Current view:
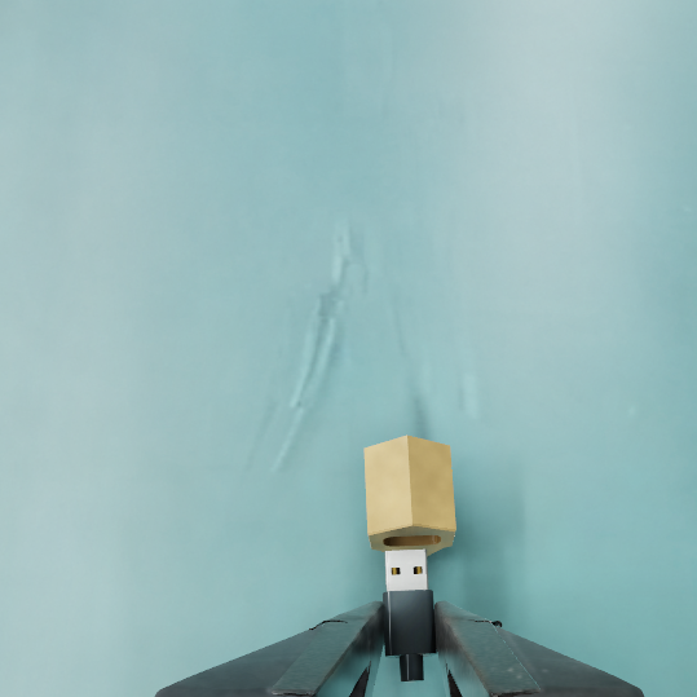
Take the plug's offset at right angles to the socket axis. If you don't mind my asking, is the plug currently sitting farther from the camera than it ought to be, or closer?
closer
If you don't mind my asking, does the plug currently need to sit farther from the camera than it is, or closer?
farther
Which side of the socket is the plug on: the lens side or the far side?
the lens side
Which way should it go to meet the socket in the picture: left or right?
Right
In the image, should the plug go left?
No
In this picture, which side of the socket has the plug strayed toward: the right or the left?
It has strayed toward the left.
